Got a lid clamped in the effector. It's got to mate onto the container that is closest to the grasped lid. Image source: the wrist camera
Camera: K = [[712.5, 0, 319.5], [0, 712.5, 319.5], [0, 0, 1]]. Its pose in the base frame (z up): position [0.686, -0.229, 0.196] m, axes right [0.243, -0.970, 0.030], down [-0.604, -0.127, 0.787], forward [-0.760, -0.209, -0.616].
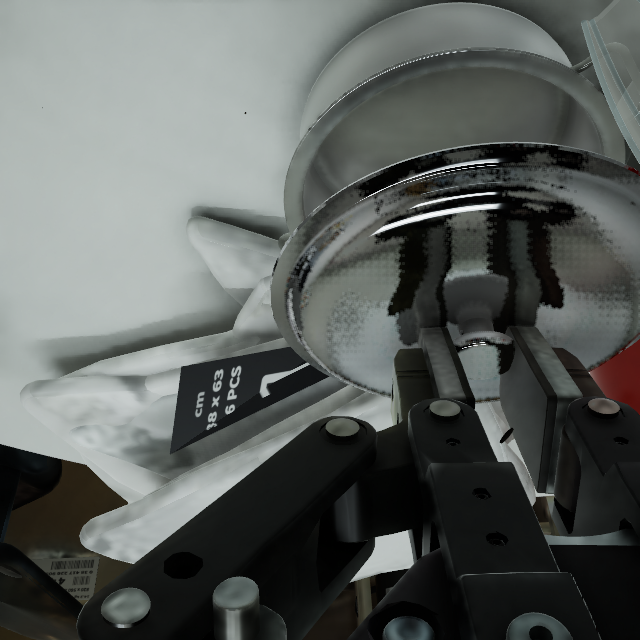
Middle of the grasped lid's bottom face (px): [471, 298]
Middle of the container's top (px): [450, 201]
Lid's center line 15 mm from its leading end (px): [479, 350]
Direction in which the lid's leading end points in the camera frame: [0.01, -0.82, 0.58]
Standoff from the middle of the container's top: 49.6 mm
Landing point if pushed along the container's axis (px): [443, 163]
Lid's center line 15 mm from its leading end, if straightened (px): [481, 348]

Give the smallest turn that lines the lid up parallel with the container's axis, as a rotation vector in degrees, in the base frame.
[1, 3, 0]

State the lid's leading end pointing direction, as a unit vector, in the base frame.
[0.05, -0.02, -1.00]

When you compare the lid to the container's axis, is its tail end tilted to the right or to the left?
Left

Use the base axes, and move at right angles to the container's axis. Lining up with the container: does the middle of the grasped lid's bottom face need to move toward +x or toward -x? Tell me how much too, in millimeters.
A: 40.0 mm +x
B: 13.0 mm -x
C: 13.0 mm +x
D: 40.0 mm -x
B

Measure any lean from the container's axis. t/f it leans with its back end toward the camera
false

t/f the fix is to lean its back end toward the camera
true

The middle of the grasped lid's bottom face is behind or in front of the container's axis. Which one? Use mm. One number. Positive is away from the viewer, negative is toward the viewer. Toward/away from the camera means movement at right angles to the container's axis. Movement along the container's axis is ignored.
-15.1

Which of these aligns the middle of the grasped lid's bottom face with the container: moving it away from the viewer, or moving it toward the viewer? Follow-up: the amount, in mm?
Away, 15.1 mm

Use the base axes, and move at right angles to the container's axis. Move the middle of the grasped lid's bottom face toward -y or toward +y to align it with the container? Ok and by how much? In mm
-y, 7.7 mm
